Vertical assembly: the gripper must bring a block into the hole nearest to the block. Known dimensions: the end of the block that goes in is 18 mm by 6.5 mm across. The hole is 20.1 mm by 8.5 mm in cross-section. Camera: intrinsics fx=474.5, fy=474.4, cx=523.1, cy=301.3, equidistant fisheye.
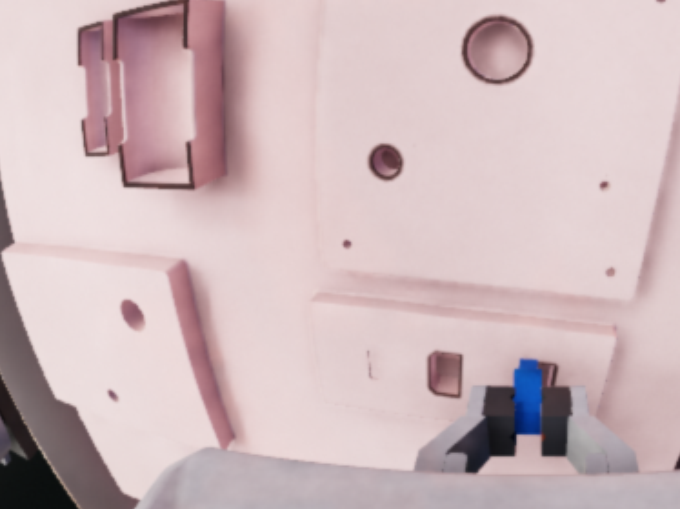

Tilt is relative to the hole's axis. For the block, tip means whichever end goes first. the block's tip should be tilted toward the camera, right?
yes
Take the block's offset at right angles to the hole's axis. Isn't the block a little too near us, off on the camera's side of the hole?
Yes
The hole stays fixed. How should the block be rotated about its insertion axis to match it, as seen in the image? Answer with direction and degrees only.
clockwise 7.5 degrees
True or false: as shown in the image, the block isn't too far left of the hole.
False
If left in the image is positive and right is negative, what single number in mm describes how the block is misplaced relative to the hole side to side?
+4.1 mm
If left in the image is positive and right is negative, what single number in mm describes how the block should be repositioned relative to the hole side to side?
-4.1 mm
